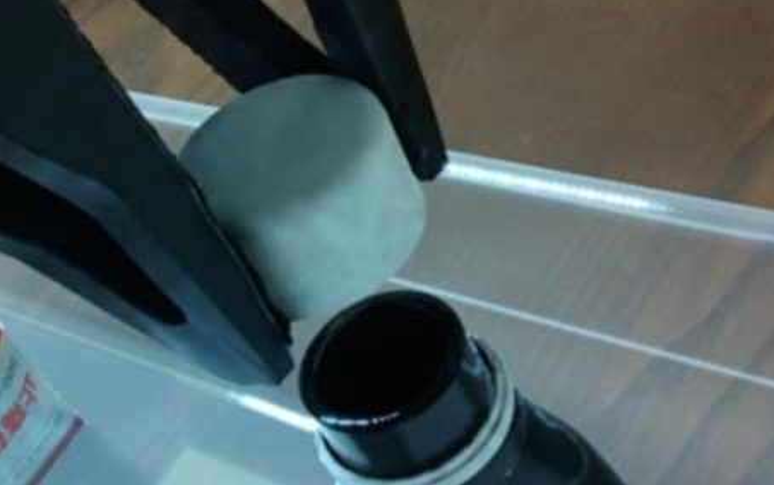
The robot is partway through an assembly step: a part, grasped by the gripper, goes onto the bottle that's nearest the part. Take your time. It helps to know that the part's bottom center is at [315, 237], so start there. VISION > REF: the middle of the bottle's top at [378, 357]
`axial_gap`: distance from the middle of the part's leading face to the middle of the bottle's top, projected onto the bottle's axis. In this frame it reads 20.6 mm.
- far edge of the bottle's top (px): [345, 304]
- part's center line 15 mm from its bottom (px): [273, 152]
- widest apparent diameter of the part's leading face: 230 px
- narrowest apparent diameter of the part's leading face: 145 px
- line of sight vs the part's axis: 51°
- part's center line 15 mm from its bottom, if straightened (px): [267, 158]
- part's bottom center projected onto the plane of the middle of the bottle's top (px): [374, 333]
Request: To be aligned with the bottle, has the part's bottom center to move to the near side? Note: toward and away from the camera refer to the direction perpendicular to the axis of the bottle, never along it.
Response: yes
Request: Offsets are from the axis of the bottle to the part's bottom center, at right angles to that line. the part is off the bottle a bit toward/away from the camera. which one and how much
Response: away, 4.3 mm
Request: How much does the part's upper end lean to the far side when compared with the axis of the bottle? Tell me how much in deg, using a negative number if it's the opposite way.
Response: 1
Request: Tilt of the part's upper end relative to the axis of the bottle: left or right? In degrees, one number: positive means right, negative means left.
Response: 4
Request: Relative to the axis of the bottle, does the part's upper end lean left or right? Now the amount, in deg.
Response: right, 4°
